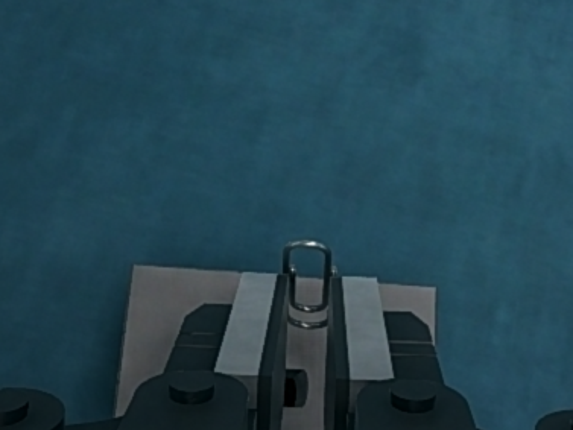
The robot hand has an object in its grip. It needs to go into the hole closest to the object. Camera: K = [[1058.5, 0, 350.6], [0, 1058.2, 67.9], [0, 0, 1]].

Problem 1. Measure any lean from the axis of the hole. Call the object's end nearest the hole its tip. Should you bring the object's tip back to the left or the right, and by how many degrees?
The left, 6°
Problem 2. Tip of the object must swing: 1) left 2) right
1
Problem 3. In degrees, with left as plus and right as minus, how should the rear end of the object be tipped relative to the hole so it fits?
-6°
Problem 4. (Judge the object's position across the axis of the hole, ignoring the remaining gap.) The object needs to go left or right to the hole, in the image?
Left
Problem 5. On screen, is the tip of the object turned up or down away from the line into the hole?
down
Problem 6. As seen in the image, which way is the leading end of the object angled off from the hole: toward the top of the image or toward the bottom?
bottom
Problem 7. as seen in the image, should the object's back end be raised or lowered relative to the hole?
it should be lowered.
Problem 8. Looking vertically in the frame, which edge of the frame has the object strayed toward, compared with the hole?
The top edge
